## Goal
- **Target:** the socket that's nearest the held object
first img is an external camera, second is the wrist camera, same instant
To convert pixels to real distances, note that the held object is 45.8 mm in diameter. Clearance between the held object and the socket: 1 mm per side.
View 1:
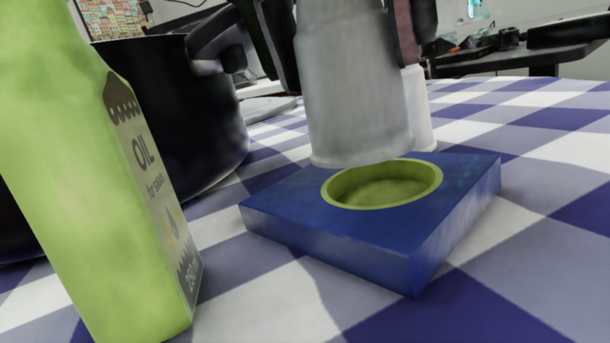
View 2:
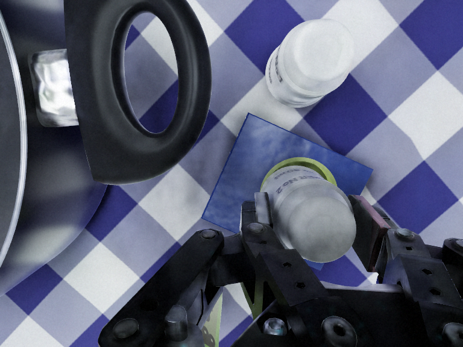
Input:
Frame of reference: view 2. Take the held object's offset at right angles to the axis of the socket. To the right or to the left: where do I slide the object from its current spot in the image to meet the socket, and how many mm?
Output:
To the right, 5.1 mm
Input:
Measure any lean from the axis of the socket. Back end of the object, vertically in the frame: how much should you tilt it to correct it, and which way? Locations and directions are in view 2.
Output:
3°, down
